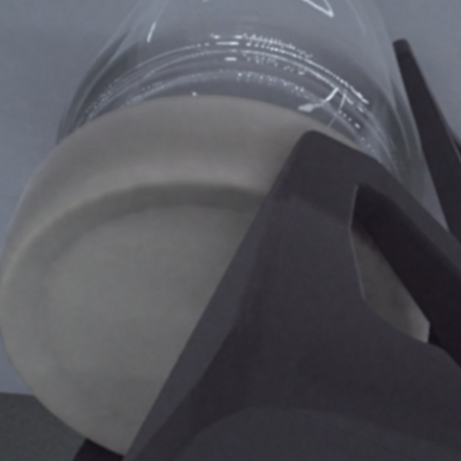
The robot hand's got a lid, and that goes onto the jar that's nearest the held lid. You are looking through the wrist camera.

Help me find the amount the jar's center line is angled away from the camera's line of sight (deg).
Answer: 33

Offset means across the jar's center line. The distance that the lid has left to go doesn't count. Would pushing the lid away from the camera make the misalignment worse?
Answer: Yes

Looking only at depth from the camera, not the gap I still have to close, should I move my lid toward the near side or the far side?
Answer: Toward the near side.

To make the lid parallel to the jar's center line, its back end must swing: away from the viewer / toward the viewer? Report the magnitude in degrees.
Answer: 5° toward

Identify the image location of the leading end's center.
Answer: (218, 284)

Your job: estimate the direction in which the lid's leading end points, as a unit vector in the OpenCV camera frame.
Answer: [0.09, -0.65, 0.75]

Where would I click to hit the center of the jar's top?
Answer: (228, 243)

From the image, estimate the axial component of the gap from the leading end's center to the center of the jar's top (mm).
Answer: 5.6
